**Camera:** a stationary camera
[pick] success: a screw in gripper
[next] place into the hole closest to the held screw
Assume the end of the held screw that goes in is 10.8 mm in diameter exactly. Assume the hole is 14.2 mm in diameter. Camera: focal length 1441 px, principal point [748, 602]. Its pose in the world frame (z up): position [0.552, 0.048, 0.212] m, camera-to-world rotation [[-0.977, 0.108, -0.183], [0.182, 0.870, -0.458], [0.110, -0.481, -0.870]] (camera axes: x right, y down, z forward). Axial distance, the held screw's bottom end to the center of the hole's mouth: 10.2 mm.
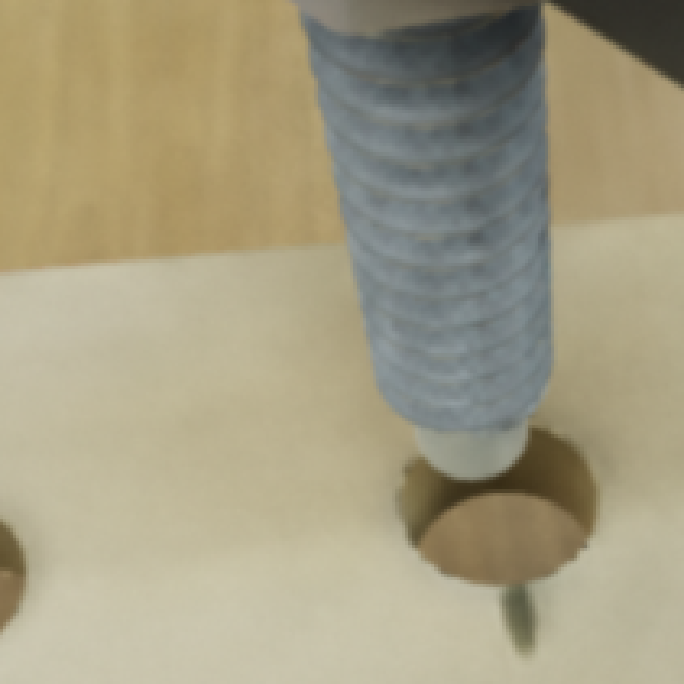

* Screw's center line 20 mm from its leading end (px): [449, 230]
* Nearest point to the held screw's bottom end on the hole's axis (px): [494, 417]
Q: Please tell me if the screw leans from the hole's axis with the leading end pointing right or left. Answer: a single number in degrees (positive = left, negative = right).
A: -1
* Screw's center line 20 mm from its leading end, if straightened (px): [452, 227]
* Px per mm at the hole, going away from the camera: 11.4
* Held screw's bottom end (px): [473, 438]
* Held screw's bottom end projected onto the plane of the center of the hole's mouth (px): [480, 518]
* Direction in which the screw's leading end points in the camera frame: [-0.10, 0.47, 0.88]
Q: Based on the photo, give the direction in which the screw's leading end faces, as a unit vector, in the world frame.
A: [-0.01, -0.01, -1.00]
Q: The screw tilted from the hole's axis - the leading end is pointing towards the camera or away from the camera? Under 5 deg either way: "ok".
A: ok
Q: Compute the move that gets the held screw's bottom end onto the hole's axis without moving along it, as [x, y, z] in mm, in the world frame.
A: [-1.6, -1.6, 0.0]
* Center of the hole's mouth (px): [500, 499]
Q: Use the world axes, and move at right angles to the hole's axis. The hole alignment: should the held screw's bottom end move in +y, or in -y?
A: -y
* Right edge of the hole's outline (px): [598, 492]
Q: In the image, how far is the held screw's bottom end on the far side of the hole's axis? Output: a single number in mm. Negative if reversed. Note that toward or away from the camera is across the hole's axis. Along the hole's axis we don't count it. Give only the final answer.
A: -1.6
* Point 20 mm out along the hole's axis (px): [487, 323]
